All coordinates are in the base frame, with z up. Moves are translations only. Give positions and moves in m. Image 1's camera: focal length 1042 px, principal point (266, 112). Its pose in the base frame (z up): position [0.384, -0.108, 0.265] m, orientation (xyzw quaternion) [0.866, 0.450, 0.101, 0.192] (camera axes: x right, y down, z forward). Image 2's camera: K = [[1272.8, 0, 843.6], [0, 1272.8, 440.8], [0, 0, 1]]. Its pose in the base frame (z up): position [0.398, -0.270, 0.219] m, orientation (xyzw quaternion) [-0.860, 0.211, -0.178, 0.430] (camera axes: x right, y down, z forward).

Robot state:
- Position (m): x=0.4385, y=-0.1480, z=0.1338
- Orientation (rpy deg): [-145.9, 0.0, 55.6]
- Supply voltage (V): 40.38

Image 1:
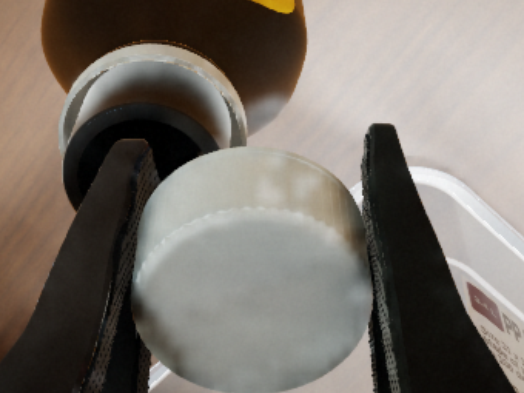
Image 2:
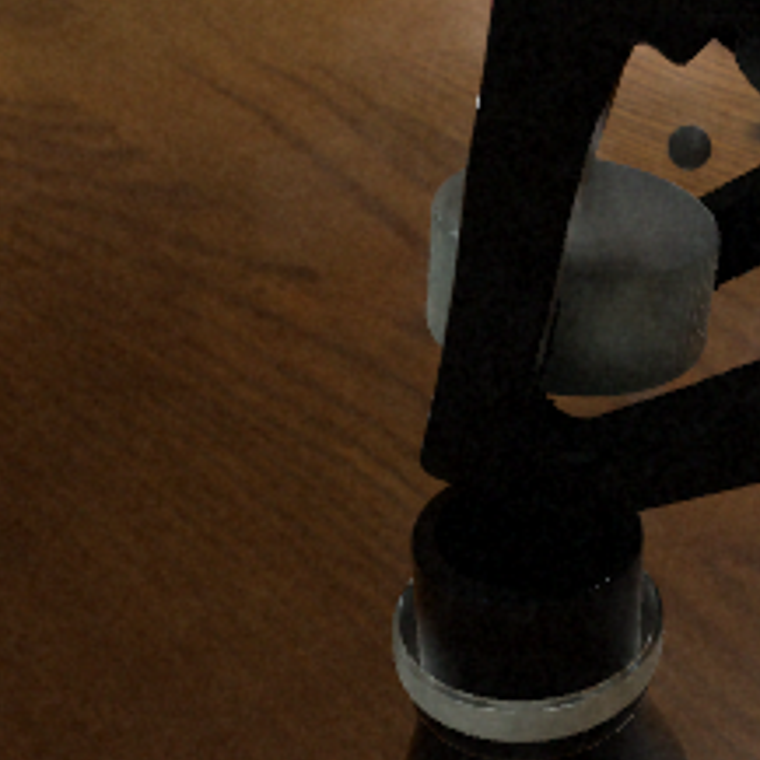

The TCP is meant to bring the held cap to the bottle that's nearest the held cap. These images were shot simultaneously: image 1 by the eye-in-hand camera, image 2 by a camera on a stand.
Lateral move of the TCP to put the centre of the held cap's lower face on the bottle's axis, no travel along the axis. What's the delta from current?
x=-0.0098, y=-0.0129, z=0.0000

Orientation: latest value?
[-145.9, 0.0, 55.6]

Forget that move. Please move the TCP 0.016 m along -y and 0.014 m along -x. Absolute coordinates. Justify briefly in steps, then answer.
Now at x=0.4385, y=-0.1480, z=0.1338
Move by x=-0.0140, y=-0.0160, z=0.0000
x: 0.4385 - 0.0140 = 0.4245
y: -0.1480 - 0.0160 = -0.1640
z: 0.1338 + 0.0000 = 0.1338
Answer: x=0.4245, y=-0.1640, z=0.1338
